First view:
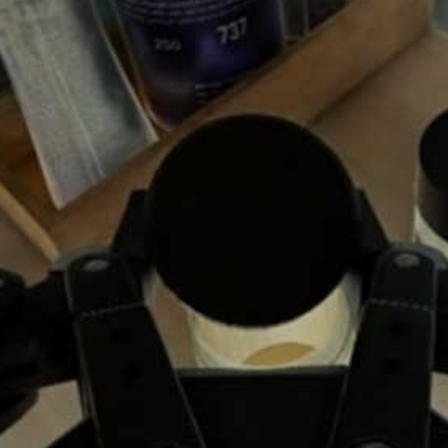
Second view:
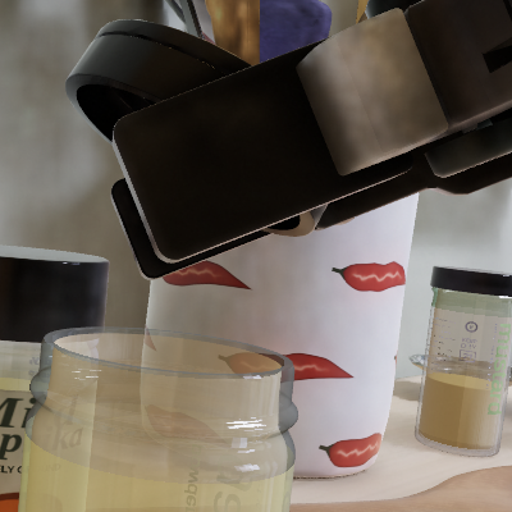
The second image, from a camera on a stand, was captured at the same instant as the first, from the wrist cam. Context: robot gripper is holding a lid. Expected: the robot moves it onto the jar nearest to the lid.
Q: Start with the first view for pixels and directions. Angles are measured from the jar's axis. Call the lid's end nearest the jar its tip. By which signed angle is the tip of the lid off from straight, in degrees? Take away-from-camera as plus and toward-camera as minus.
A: +28°
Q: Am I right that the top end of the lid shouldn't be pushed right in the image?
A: Yes
